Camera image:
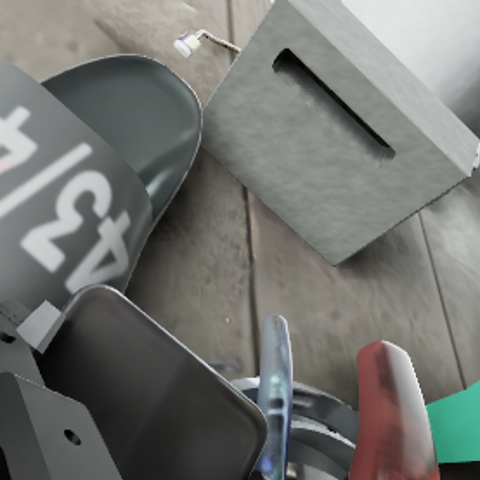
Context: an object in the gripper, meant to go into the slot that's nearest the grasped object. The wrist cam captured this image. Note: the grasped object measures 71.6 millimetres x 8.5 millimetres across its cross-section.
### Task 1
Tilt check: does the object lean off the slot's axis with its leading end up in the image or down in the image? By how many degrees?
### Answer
up, 10 deg
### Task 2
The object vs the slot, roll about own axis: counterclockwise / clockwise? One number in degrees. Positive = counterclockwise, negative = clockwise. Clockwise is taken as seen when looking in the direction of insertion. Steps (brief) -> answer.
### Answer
Across its leading end, its midline runs from (102, 282) to (262, 414)
Matched to the slot, that would run from (100, 285) to (266, 413)
So it's rolled about 4° clockwise
Answer: -4
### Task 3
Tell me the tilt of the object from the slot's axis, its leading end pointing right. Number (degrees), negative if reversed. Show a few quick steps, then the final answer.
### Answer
Leading end at (186, 351)
30 mm back along its center line: (132, 435)
If it were straight, that would be at (135, 429)
The difference has a component of 4.1 px left
At about 3.65 px/mm, that's 4.1 / 3.65 = 1.1 mm
Its tail end leans asin(1.1 / 30) = 2° that way, so its leading end points right
Answer: 2
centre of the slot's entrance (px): (333, 110)
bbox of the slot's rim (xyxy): [274, 48, 392, 167]
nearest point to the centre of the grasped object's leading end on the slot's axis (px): (177, 347)
